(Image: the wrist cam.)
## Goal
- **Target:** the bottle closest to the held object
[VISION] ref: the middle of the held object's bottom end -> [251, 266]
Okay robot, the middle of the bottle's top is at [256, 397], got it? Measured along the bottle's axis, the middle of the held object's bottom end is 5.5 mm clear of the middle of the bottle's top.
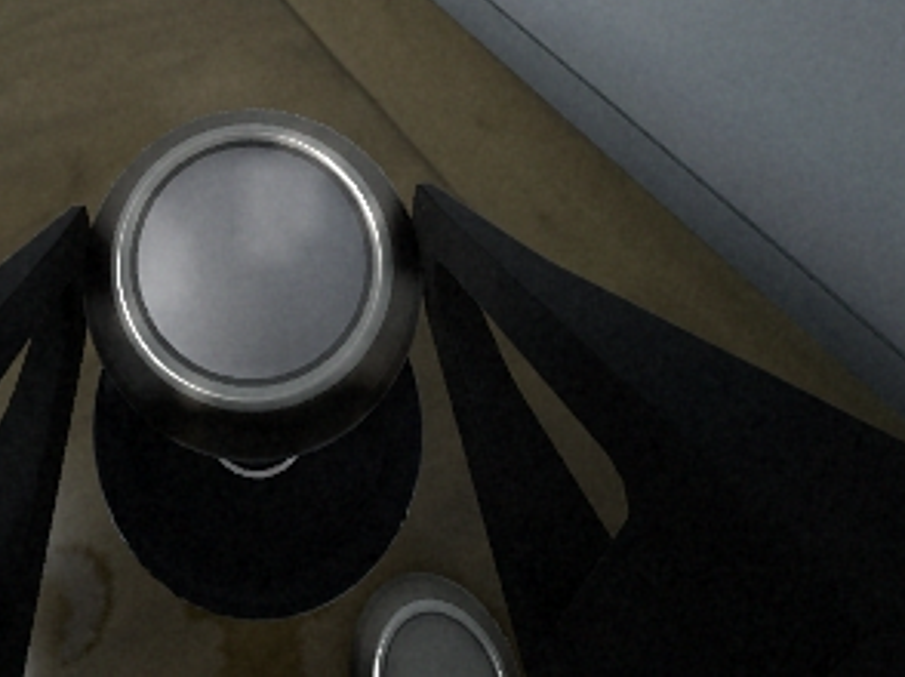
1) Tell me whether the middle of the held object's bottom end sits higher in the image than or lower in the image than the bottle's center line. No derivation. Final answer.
Higher
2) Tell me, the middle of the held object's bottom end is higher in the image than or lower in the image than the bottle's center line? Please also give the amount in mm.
Higher, 22.1 mm
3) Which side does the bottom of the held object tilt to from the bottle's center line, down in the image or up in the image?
Up
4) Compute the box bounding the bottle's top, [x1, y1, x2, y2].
[90, 240, 423, 622]
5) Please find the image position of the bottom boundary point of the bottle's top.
[259, 624]
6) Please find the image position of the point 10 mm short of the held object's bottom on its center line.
[251, 253]
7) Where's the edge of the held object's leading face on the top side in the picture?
[250, 120]
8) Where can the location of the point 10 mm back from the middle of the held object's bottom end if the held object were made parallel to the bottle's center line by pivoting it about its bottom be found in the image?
[251, 247]
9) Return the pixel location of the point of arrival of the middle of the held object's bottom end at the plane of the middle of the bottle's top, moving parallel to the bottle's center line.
[252, 275]
